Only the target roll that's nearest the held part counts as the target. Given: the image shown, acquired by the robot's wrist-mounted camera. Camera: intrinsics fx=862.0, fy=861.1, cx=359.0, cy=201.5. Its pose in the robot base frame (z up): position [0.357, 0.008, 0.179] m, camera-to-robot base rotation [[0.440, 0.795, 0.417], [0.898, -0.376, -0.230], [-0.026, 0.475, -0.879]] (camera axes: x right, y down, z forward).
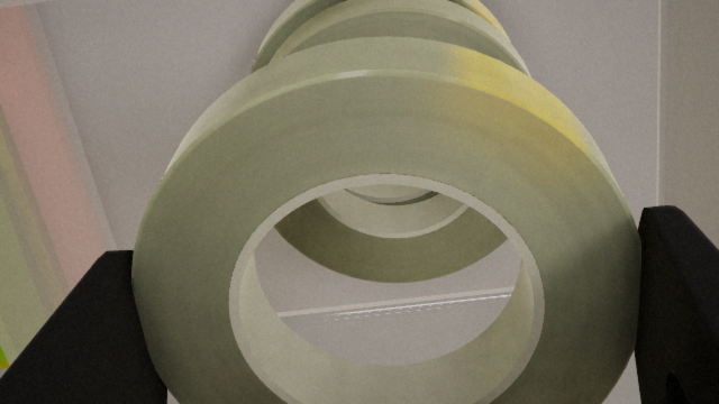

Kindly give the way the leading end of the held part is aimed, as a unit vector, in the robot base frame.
[0.01, 0.01, -1.00]
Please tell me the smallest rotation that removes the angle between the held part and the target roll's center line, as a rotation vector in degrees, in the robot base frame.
[-1, 0, 0]
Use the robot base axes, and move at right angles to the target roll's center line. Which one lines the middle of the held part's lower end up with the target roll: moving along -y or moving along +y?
-y
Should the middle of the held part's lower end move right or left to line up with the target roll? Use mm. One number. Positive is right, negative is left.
1
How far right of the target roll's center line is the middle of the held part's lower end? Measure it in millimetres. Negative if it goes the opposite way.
-1
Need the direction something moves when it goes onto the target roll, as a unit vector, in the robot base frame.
[0.00, 0.00, -1.00]
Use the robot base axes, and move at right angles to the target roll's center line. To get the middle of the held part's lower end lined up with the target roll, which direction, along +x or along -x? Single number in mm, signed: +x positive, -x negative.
11
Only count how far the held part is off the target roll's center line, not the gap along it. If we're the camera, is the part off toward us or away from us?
toward us
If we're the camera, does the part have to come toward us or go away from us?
away from us
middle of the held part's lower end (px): x=386, y=260
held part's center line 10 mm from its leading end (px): x=385, y=313
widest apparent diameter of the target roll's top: 306 px
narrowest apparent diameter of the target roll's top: 272 px
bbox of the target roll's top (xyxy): [244, 11, 550, 284]
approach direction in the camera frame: [0.03, -0.48, 0.88]
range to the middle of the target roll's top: 14.7 cm
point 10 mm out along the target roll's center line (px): x=396, y=185
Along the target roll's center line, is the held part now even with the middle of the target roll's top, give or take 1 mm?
no
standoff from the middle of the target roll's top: 51 mm
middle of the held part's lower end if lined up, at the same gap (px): x=401, y=345
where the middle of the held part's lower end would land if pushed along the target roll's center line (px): x=386, y=92
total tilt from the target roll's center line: 0.8°
